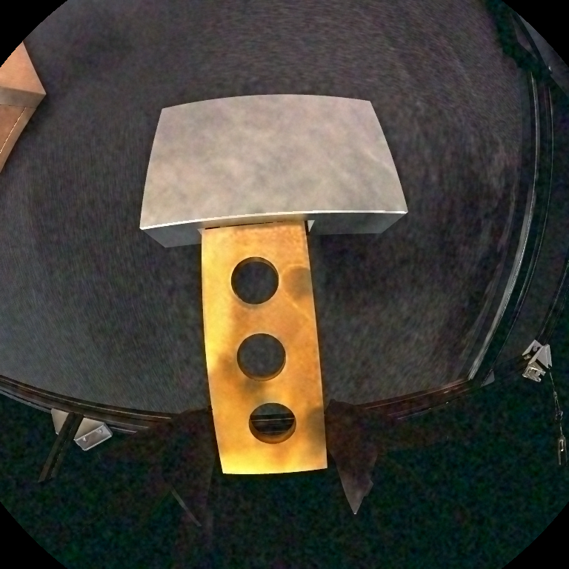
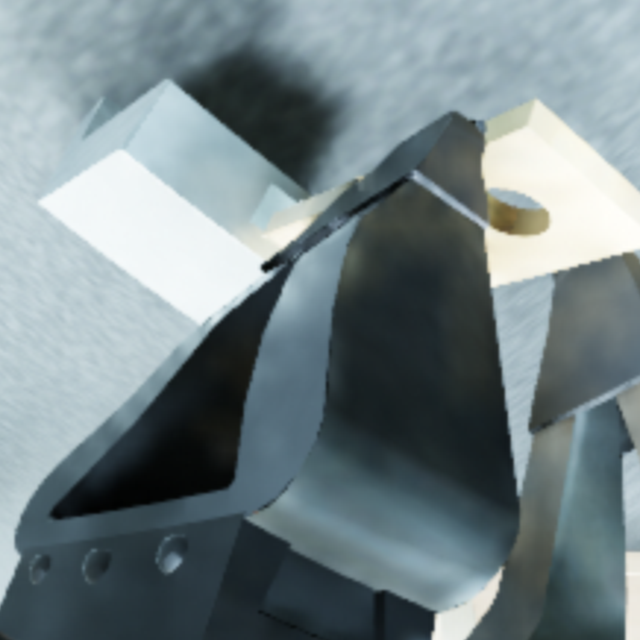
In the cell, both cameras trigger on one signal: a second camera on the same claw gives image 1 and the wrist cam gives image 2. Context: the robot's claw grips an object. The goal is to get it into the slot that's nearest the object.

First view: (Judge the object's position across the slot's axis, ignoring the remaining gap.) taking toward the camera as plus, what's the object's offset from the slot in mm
+2.9 mm

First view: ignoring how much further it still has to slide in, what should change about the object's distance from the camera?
make it farther

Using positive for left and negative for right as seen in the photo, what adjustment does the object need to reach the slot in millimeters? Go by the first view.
-0.8 mm

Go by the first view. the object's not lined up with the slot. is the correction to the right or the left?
to the right

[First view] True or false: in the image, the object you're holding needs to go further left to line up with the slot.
False
